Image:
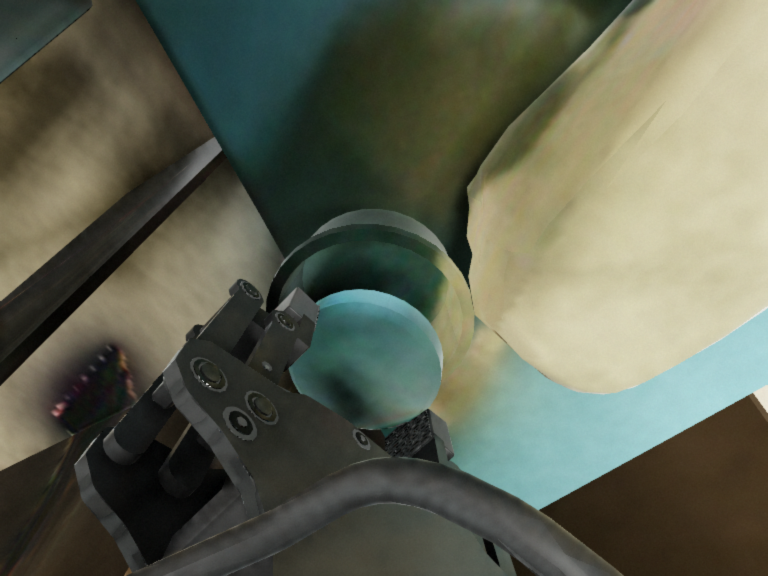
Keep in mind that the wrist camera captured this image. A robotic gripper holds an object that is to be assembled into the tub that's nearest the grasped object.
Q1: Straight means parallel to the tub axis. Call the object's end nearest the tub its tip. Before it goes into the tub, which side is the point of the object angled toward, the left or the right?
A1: It's angled toward the right.
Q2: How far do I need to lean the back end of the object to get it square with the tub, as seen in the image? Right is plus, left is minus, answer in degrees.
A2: 6°
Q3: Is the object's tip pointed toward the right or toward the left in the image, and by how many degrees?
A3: Toward the right, 6°
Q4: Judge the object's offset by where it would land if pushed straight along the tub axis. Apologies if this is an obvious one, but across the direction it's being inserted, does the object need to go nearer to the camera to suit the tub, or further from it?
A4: further
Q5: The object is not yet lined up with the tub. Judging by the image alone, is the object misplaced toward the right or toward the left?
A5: Toward the right
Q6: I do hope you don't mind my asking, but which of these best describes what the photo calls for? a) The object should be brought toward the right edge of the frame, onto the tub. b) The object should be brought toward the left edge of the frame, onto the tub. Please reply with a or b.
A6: b
